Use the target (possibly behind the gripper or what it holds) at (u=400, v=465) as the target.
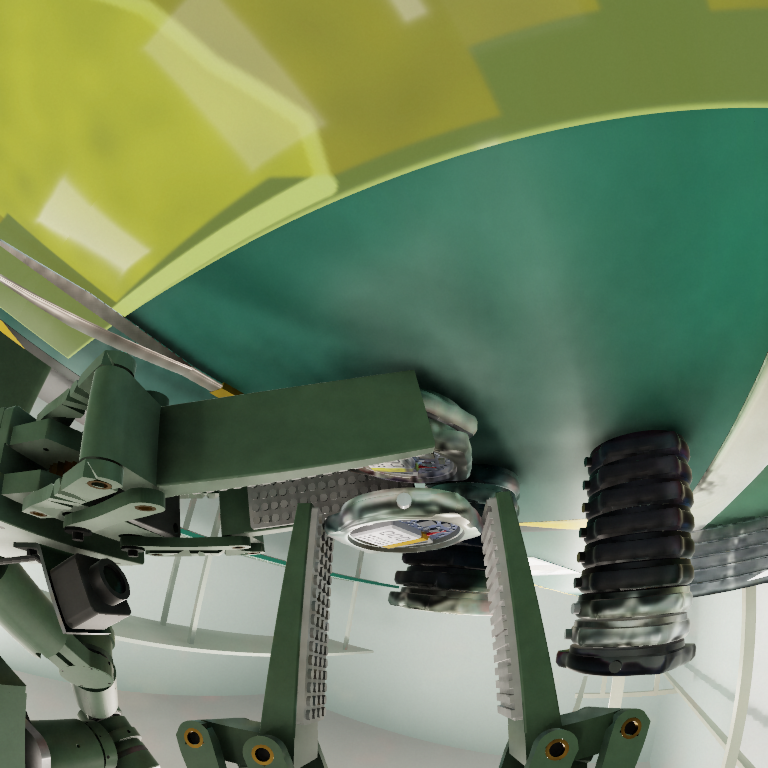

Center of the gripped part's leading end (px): (405, 511)
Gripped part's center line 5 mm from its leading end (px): (405, 525)
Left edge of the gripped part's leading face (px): (340, 511)
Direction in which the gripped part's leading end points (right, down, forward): [-0.01, -0.78, 0.63]
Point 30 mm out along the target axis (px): (387, 554)
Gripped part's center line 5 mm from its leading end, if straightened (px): (403, 525)
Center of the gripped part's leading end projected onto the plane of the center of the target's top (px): (410, 471)
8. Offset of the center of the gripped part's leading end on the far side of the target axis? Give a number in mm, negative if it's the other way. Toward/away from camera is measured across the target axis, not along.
4.2
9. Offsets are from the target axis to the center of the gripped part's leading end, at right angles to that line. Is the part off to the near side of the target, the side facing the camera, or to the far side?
far
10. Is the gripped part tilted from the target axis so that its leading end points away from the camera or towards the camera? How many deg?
9° away
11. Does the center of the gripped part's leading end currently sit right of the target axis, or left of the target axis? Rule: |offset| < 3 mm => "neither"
Right
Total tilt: 13°
